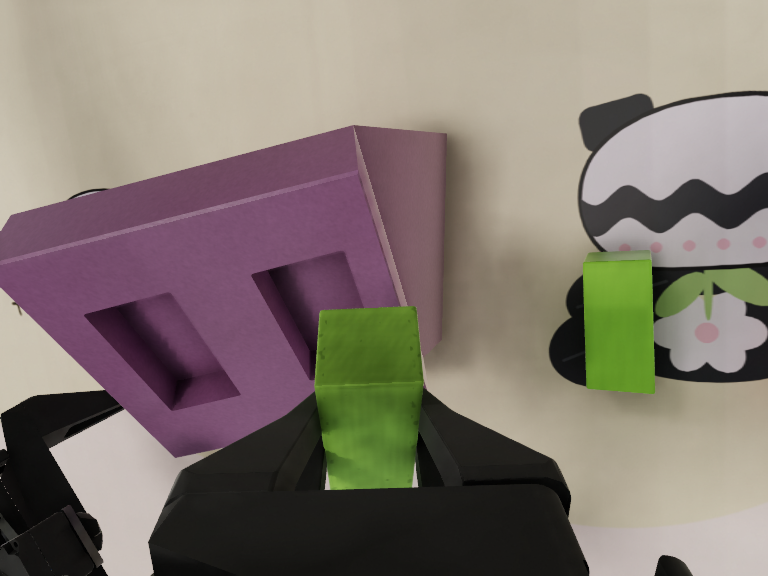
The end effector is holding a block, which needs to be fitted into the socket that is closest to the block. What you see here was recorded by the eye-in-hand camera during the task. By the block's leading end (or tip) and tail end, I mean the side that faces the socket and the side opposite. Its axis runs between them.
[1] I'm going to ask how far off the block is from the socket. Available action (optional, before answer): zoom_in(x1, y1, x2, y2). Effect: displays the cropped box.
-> zoom_in(160, 120, 590, 550)
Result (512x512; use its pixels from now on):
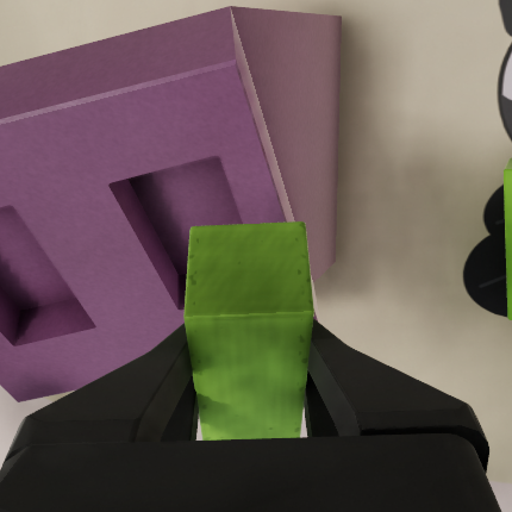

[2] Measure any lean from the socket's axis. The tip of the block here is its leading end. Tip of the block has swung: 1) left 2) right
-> 2

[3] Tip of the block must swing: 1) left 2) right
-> 1

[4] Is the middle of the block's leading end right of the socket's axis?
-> yes

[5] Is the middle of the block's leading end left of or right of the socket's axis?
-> right

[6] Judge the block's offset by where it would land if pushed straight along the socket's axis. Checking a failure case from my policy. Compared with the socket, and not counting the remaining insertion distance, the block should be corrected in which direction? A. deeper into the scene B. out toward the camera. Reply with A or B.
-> A

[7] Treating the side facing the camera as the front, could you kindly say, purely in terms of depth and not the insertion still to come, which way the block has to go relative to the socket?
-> Toward the back

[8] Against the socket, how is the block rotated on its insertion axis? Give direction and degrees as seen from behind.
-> Clockwise 13°
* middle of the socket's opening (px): (196, 241)
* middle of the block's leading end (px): (250, 296)
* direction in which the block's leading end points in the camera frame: [-0.03, -0.70, 0.71]
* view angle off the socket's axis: 48°
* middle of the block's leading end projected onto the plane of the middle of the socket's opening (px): (241, 207)
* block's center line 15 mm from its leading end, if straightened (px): (254, 343)
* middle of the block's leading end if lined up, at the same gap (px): (198, 331)
